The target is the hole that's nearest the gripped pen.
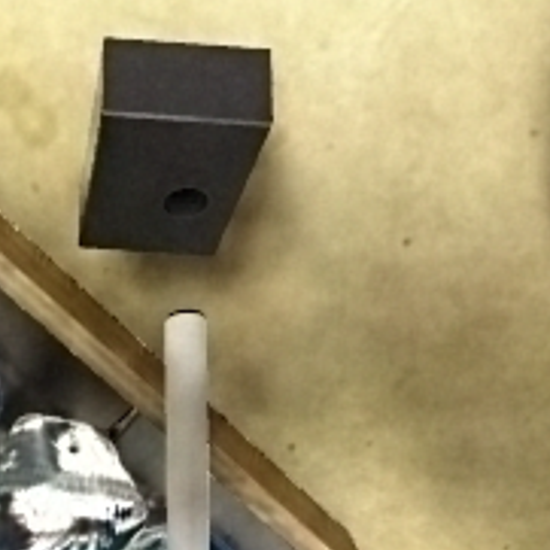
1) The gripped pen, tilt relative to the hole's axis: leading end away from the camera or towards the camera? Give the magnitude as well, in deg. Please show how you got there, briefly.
If it were straight, the gripped pen would be seen about 60° from end-on
It's seen about 67° from end-on
Its back end leans 67 - 60 = 7° away from the camera, so its leading end points towards the camera
Answer: towards, 7°

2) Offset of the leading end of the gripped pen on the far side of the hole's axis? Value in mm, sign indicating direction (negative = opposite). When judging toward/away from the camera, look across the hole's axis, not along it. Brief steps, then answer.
Leading end at [185, 315], hole at [185, 202]
Gap along the axis ≈ 28.0 mm
Pushed straight in, it lands at [185, 196]
Its miss has a component of 6.1 px towards the camera
Scale that way ≈ 3.04 px/mm
Offset = 6.1 / 3.04 = 2.0 mm
Answer: -2.0

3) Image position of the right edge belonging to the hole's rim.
[208, 201]

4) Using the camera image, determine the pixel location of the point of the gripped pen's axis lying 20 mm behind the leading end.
[186, 411]

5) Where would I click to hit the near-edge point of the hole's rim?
[185, 188]

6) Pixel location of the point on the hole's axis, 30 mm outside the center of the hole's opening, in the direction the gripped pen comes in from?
[185, 329]

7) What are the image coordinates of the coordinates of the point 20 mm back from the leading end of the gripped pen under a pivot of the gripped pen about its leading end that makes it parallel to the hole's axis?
[185, 407]
